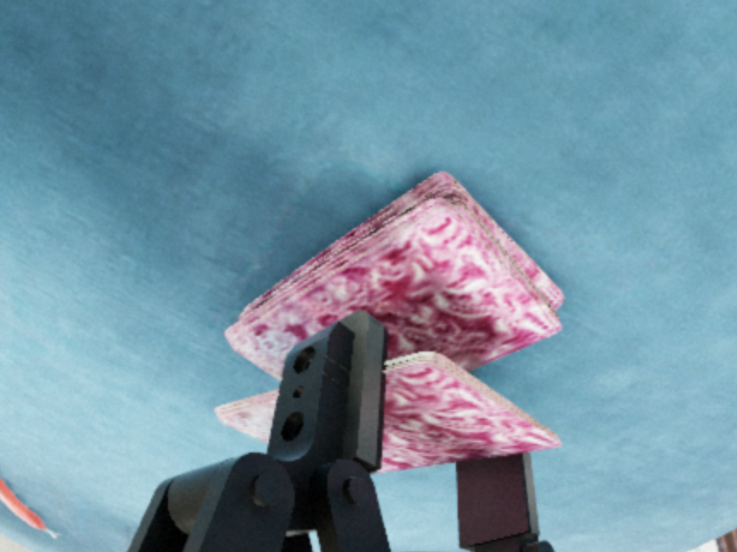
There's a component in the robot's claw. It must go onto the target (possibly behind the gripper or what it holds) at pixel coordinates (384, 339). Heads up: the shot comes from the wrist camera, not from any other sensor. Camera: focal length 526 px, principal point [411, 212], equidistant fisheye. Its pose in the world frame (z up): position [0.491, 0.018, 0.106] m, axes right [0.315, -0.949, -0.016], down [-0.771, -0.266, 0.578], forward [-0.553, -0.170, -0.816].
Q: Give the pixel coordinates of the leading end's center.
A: [379, 425]
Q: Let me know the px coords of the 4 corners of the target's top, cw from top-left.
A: [220, 340], [446, 199], [560, 329], [346, 425]
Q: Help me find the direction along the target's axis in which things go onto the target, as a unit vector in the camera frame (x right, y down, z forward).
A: [0.02, -0.58, 0.82]
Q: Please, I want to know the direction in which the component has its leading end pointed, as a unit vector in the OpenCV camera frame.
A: [0.13, -0.72, 0.69]
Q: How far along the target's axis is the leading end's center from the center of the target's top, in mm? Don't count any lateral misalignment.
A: 25.2 mm
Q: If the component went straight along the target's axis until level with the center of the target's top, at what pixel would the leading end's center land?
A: [384, 357]
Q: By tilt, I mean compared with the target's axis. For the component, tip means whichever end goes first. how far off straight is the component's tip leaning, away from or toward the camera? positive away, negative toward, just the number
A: -11°
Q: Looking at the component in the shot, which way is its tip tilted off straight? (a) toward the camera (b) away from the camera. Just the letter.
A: a
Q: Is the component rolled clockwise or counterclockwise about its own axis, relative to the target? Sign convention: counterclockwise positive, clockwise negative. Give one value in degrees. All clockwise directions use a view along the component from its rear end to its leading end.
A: 1
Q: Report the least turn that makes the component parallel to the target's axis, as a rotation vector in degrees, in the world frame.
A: [3, 12, 0]
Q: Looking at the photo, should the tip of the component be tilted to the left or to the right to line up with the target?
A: To the left.
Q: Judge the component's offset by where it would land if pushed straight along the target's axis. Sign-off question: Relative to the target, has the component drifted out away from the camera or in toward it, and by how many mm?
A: Out away from the camera, 8.5 mm
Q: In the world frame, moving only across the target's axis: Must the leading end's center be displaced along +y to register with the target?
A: Yes
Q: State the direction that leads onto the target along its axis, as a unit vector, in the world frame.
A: [0.00, 0.00, -1.00]
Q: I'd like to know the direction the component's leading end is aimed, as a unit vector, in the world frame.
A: [0.21, -0.05, -0.98]
